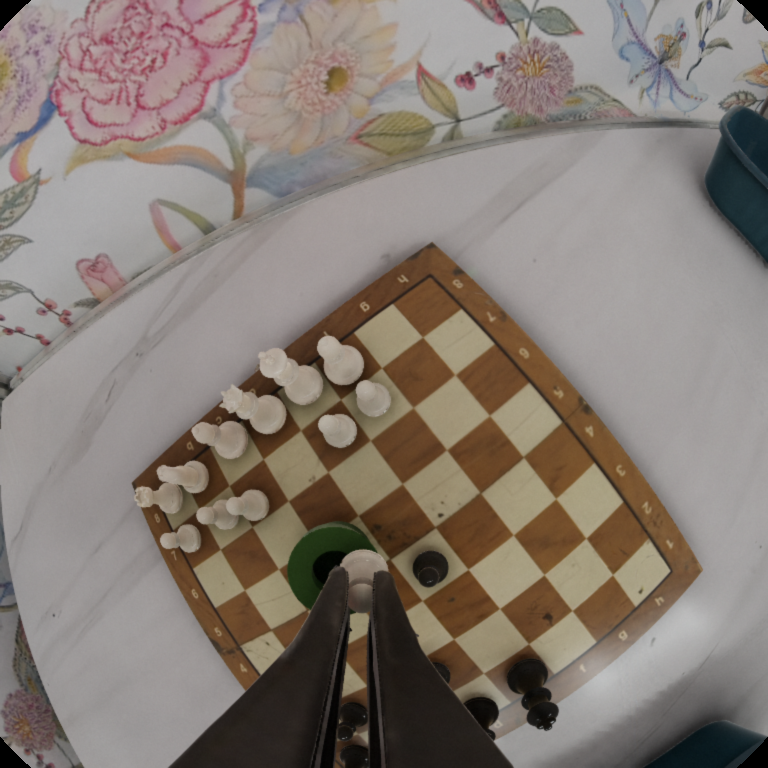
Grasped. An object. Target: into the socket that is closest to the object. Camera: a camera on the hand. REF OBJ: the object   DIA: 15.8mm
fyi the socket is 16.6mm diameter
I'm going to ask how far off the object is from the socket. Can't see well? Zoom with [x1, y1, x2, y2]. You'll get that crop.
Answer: [300, 480, 450, 630]
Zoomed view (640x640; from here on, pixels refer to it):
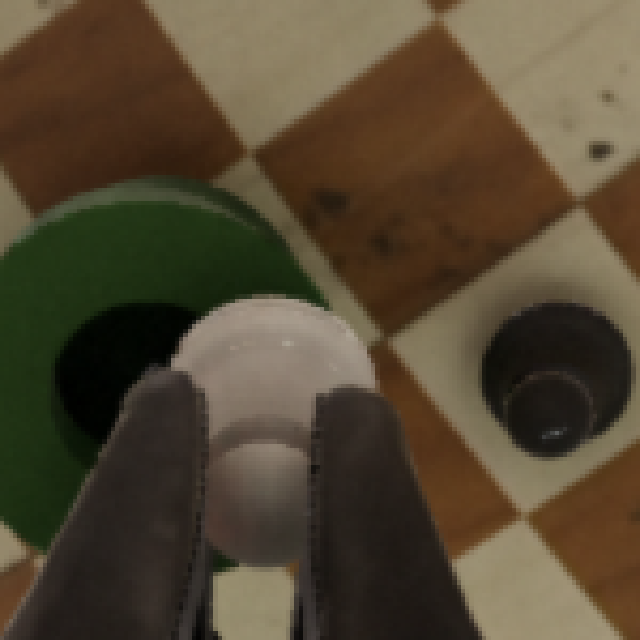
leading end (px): (272, 389)
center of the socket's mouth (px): (150, 397)
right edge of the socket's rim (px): (250, 398)
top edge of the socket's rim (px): (150, 301)
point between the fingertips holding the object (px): (270, 431)
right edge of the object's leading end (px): (377, 392)
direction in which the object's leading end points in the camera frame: [-0.03, 0.11, 0.99]
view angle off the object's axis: 23 degrees
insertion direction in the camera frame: [-0.16, 0.34, 0.93]
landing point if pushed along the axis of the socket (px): (256, 365)
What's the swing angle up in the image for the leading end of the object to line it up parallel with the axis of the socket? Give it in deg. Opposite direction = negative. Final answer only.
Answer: -13
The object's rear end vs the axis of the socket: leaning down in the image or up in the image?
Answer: down
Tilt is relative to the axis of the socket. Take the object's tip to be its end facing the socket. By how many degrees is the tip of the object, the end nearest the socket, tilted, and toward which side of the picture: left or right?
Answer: 7° to the right
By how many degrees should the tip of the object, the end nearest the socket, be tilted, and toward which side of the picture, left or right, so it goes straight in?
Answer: 7° to the left
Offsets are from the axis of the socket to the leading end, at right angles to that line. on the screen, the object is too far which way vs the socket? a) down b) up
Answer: b
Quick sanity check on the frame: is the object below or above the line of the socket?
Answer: Above
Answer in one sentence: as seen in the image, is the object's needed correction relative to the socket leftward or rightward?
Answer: Its needed correction is leftward.
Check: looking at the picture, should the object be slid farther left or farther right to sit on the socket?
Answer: Farther left
